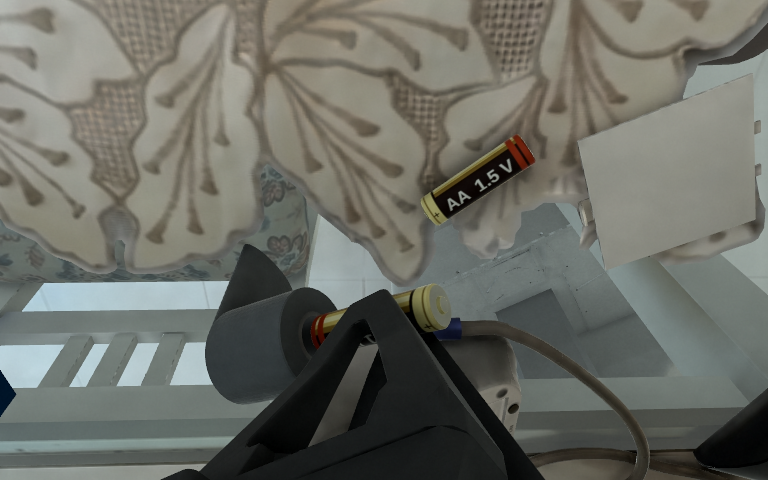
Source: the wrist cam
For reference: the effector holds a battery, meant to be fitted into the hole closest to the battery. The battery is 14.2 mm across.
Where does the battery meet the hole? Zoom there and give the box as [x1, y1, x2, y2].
[270, 220, 460, 410]
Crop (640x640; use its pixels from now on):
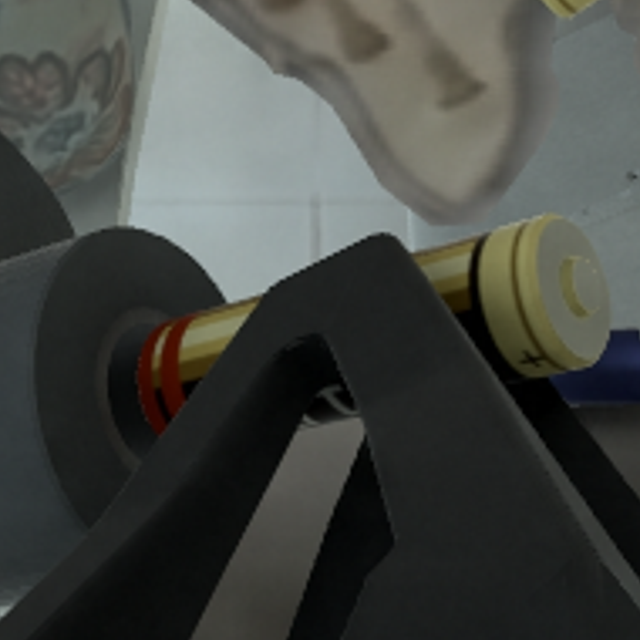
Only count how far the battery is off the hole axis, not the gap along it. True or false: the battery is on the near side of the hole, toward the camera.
False
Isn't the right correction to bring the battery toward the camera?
Yes
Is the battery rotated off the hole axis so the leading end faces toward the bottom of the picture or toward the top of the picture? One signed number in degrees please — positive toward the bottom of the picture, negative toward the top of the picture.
0
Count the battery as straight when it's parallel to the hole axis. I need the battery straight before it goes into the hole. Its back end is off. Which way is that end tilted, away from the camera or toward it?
Toward the camera.
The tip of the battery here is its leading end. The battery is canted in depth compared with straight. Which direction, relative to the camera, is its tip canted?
Away from the camera
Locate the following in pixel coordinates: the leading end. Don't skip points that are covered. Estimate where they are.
(179,387)
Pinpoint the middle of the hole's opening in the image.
(156,395)
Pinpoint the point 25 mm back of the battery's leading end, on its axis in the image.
(366,340)
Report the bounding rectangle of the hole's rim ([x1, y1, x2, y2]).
[107, 324, 202, 468]
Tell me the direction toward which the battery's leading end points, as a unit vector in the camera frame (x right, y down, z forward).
[-0.80, 0.29, 0.52]
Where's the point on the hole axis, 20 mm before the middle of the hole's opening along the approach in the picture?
(310,356)
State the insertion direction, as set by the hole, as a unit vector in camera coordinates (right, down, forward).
[-0.83, 0.29, 0.47]
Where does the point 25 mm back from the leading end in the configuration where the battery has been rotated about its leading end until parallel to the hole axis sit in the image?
(374,338)
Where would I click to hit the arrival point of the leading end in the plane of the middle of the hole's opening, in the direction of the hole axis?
(168,389)
